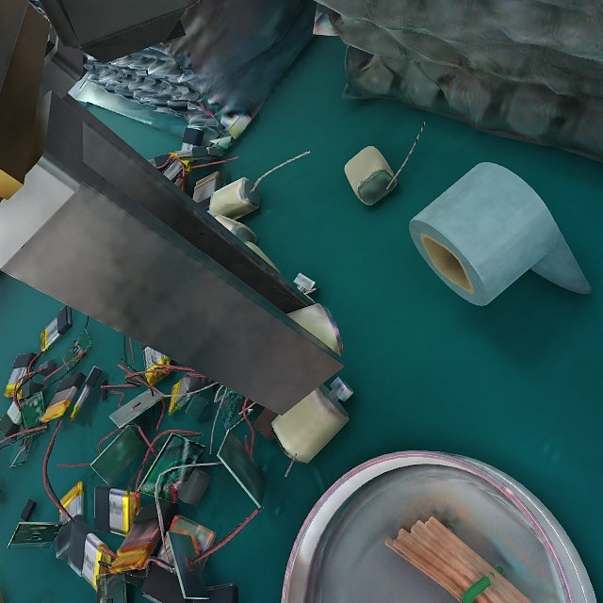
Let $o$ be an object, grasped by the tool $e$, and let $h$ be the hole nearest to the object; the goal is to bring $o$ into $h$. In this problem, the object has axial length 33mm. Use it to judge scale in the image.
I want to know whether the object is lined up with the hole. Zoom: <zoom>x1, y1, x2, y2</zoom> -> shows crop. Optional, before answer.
<zoom>270, 180, 520, 430</zoom>
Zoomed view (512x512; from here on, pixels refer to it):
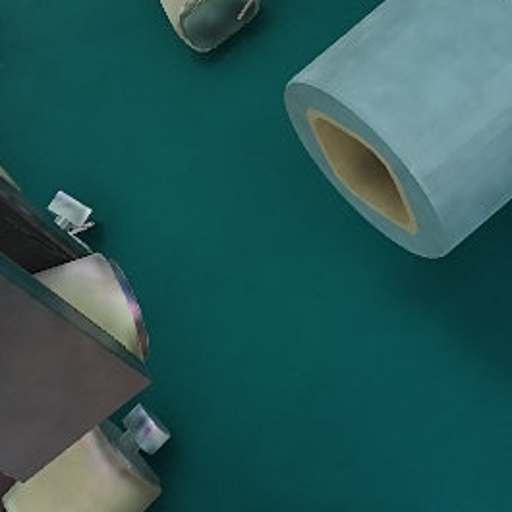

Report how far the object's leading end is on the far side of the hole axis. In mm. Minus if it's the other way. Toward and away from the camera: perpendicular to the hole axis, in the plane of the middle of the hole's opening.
1.3

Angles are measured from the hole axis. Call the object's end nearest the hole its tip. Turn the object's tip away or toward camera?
toward

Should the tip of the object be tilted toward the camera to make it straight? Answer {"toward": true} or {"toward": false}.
{"toward": true}
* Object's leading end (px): [132, 307]
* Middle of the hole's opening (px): [361, 171]
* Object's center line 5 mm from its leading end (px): [99, 319]
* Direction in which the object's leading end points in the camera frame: [0.94, -0.34, 0.09]
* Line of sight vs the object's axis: 82 degrees
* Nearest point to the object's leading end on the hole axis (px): [161, 340]
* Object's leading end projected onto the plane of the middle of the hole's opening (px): [330, 140]
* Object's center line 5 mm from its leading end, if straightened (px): [105, 330]
